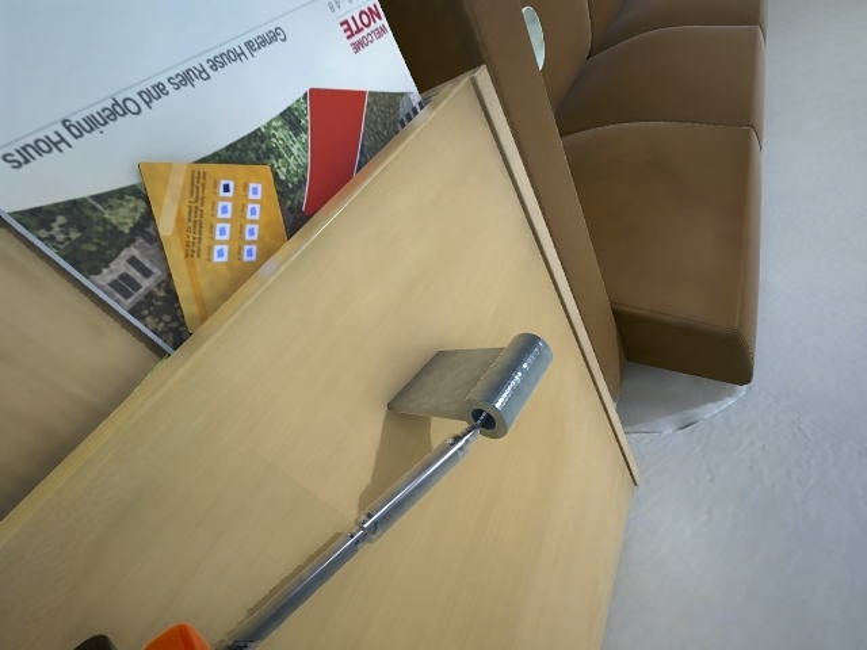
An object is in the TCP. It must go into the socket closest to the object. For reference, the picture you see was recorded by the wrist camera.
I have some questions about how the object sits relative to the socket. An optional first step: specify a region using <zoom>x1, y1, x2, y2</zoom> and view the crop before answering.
<zoom>410, 350, 550, 490</zoom>
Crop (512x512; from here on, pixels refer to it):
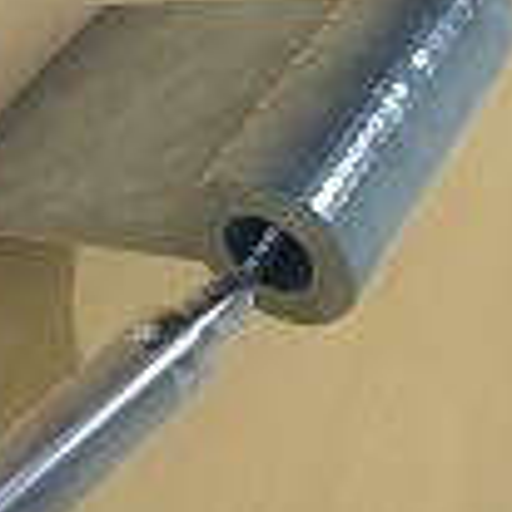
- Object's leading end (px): (255, 275)
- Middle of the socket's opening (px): (268, 254)
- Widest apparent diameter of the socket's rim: 103 px
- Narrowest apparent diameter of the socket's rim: 58 px
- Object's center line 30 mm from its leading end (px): (55, 457)
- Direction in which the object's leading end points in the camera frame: [0.69, -0.44, 0.57]
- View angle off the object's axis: 58 degrees
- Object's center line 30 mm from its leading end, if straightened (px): (100, 493)
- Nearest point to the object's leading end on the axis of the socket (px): (246, 284)
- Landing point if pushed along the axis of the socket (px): (276, 244)
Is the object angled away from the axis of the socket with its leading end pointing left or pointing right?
Right
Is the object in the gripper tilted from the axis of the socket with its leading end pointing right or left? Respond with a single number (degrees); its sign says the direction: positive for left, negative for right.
-10
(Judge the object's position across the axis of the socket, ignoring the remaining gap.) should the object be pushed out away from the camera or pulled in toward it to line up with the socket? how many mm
pushed out away from the camera, 2.4 mm
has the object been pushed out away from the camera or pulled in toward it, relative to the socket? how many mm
pulled in toward the camera, 2.4 mm
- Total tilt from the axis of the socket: 10 degrees
